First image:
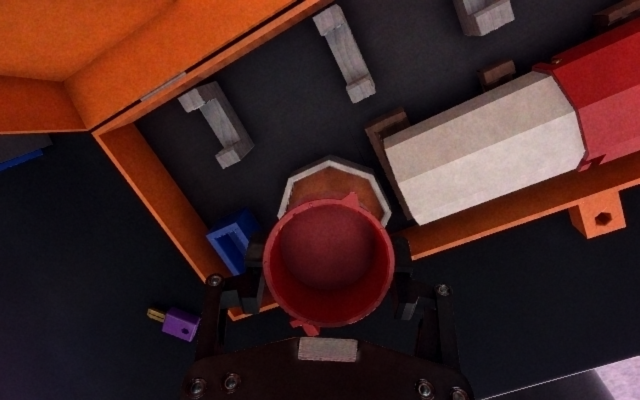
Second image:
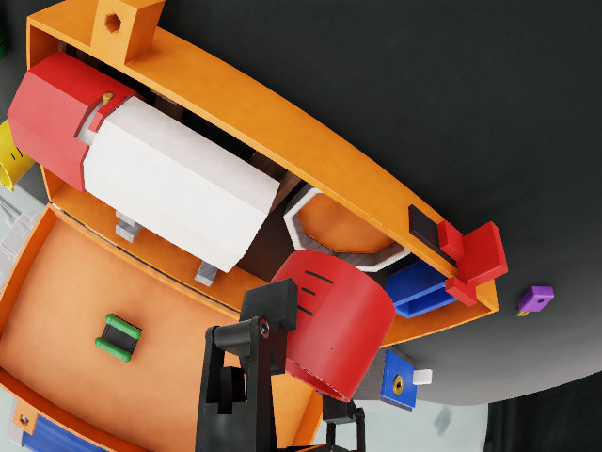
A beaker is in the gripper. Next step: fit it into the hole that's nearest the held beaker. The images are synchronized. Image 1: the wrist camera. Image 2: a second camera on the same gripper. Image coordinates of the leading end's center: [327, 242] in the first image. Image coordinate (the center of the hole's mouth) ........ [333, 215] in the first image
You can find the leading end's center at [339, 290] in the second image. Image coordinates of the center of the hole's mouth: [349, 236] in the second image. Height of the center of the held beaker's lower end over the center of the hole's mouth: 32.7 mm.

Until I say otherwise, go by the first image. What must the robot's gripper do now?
Tilt the beaker's back end 2.7° to the left and 20.2° further from the camera, pivoting on its leading end. Then push it straight in.
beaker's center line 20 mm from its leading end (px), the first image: [328, 251]
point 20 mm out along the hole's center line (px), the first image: [330, 231]
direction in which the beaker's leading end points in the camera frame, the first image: [0.01, -0.10, 0.99]
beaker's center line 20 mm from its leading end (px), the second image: [317, 326]
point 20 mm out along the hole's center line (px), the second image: [344, 267]
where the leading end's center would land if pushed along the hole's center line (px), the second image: [348, 236]
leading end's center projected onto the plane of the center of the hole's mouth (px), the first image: [333, 214]

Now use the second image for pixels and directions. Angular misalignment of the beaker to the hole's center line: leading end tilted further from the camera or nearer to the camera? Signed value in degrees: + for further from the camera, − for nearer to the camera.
-4.2
